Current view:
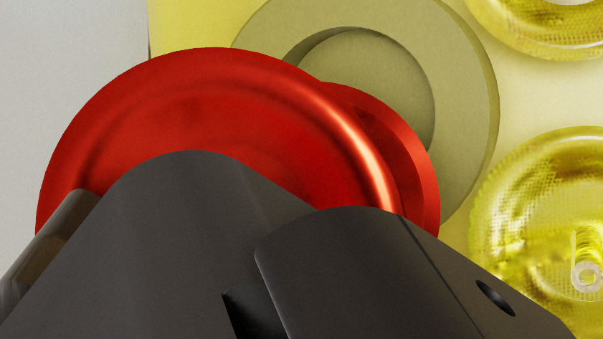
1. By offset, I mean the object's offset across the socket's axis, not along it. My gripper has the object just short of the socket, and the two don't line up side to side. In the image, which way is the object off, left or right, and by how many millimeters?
Right, 20.0 mm
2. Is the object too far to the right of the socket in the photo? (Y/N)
Y
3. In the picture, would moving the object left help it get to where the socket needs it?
Yes
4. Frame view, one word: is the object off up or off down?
down
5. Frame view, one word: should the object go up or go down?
up
